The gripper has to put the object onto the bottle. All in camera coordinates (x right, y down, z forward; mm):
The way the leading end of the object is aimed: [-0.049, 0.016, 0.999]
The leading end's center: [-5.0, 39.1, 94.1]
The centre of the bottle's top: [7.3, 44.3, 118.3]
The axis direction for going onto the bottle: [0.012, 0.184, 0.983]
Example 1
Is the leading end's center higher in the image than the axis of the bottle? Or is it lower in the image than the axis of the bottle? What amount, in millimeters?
0.6 mm higher

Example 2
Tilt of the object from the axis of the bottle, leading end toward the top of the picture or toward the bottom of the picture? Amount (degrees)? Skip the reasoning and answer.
9.7° up

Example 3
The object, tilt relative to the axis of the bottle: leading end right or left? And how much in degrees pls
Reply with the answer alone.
3.5° left

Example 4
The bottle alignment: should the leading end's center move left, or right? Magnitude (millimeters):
12.0 mm right
